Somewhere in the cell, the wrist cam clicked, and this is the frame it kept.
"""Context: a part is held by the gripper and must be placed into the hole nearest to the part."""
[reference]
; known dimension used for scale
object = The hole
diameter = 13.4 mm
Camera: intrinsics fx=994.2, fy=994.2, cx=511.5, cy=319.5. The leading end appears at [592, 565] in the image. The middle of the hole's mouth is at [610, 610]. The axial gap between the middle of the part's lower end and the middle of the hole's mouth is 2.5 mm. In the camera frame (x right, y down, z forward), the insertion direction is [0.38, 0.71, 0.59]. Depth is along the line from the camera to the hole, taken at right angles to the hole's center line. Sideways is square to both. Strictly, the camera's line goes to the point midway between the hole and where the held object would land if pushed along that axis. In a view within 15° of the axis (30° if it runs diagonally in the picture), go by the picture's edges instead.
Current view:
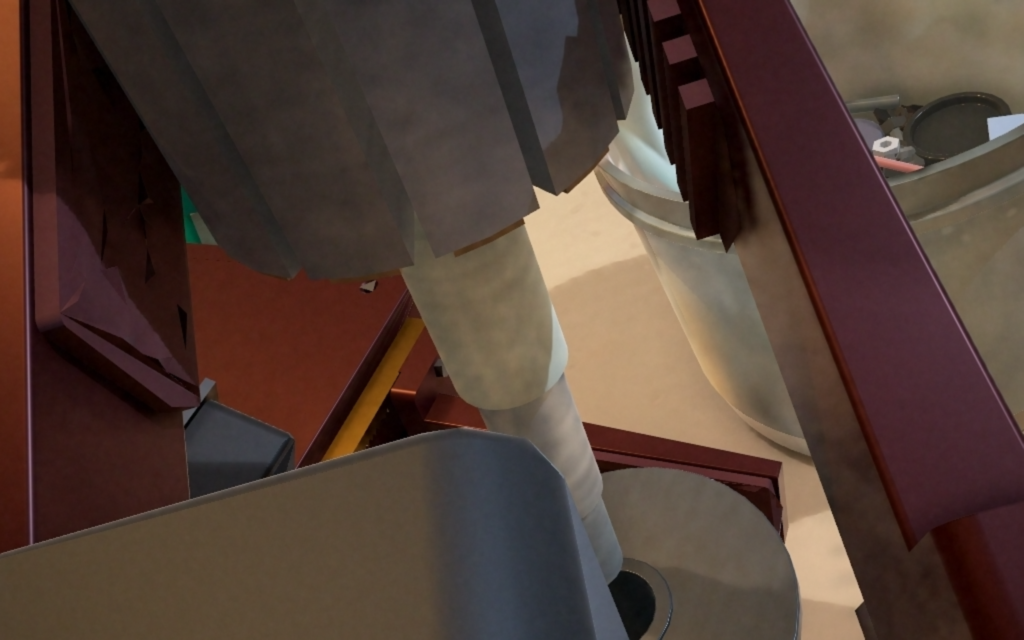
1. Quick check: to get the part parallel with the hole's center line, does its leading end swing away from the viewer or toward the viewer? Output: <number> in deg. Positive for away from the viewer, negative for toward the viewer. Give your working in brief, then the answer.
Leading end at [592, 565]
50 mm back along its center line: [498, 336]
If it were straight, that would be at [460, 338]
The difference has a component of 15.8 px toward the viewer
At about 4.8 px/mm, that's 15.8 / 4.8 = 3.3 mm
Its rear end leans asin(3.3 / 50) = 4° that way, so its leading end points away from the viewer
So: -4
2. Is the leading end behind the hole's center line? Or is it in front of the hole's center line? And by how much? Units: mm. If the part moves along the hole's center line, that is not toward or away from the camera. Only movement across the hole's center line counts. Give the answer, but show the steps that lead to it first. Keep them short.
Leading end at [592, 565], hole at [610, 610]
Gap along the axis ≈ 2.5 mm
Pushed straight in, it lands at [597, 575]
Its miss has a component of 36.9 px away from the viewer
Scale that way ≈ 5.37 px/mm
Offset = 36.9 / 5.37 = 6.9 mm
So: Behind, 6.9 mm
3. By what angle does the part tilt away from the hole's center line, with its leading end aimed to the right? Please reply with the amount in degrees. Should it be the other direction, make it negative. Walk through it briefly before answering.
Leading end at [592, 565]
50 mm back along its center line: [498, 336]
If it were straight, that would be at [460, 338]
The difference has a component of 33.6 px to the right
At about 8.11 px/mm, that's 33.6 / 8.11 = 4.1 mm
Its rear end leans asin(4.1 / 50) = 5° that way, so its leading end points to the left
So: -5
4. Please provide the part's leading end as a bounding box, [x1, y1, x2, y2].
[561, 538, 624, 594]
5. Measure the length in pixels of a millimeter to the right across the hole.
6.7
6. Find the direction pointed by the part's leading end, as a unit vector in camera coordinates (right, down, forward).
[0.28, 0.72, 0.64]
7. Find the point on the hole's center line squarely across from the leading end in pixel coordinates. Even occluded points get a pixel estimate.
[605, 601]
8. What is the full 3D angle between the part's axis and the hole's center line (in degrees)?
6 degrees
